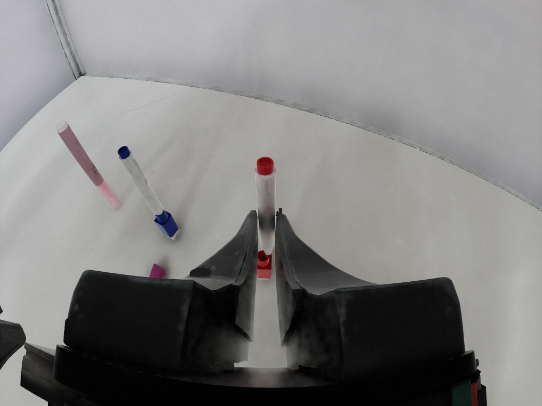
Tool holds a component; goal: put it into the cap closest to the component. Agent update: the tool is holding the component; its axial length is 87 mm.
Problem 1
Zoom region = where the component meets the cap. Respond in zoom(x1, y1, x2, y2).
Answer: zoom(220, 200, 320, 300)
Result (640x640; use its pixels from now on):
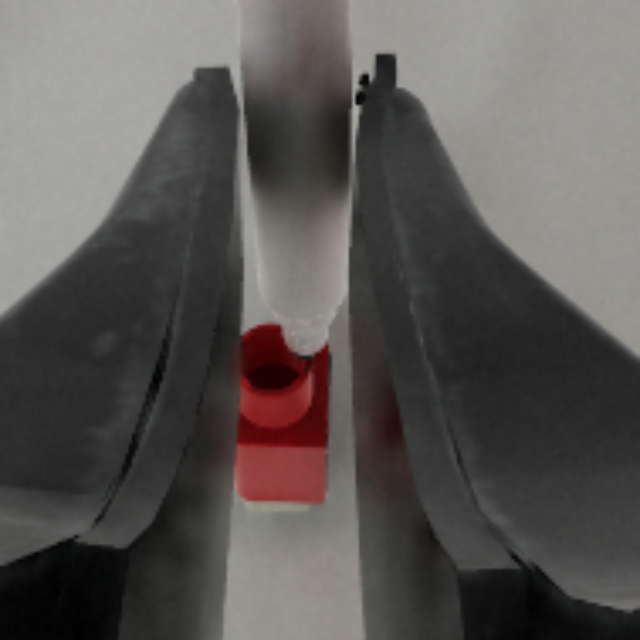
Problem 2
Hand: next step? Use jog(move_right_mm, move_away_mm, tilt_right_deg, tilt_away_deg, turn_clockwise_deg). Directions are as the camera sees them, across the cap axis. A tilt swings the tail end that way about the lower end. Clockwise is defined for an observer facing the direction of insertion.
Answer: jog(-3.8, -0.3, 1, -5, 0)
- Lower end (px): (305, 351)
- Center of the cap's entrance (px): (271, 359)
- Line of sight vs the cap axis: 22.0 degrees
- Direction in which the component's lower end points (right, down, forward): [0.01, 0.63, 0.78]
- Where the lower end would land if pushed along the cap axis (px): (305, 355)
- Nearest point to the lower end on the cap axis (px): (271, 355)
